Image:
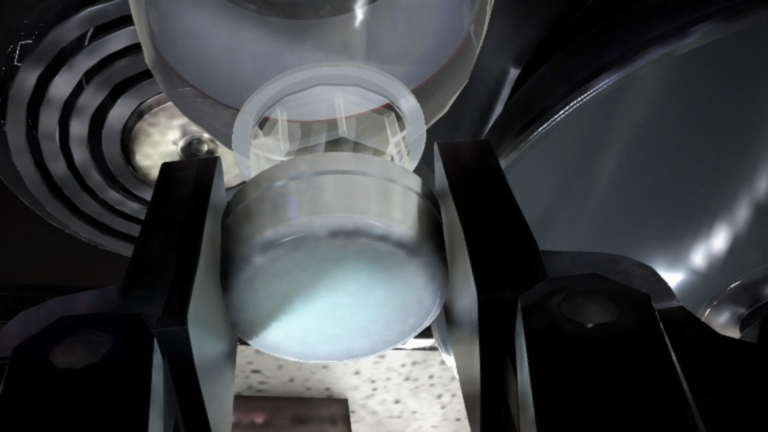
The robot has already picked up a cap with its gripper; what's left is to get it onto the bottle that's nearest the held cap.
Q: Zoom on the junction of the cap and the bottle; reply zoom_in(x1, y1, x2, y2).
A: zoom_in(140, 0, 500, 360)
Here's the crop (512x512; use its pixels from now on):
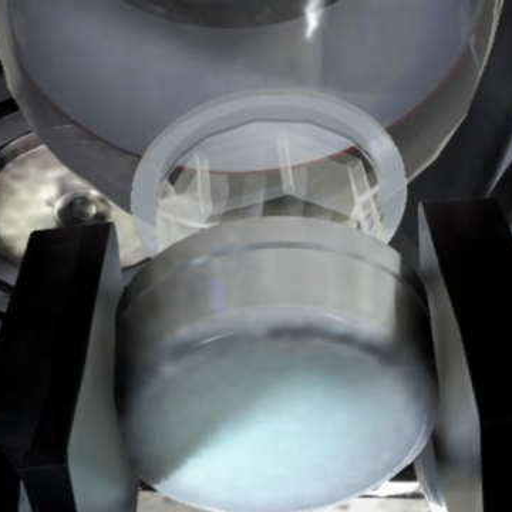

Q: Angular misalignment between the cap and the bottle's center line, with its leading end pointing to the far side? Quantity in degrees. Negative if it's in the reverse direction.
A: 0

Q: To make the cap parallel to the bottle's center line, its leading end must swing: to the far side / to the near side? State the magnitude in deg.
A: 0°

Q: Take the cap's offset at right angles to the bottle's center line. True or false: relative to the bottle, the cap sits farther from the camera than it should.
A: False

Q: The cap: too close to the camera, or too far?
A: Too close

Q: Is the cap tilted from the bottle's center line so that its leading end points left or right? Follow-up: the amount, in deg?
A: Right, 1°
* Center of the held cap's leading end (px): (272, 328)
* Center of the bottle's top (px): (275, 270)
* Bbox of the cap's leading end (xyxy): [112, 213, 427, 423]
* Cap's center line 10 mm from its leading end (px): (279, 417)
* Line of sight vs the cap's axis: 49°
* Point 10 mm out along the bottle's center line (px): (285, 346)
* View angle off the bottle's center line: 46°
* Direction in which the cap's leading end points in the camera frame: [-0.10, -0.74, 0.67]
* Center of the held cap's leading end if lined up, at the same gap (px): (287, 366)
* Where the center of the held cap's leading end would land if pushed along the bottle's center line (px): (260, 232)
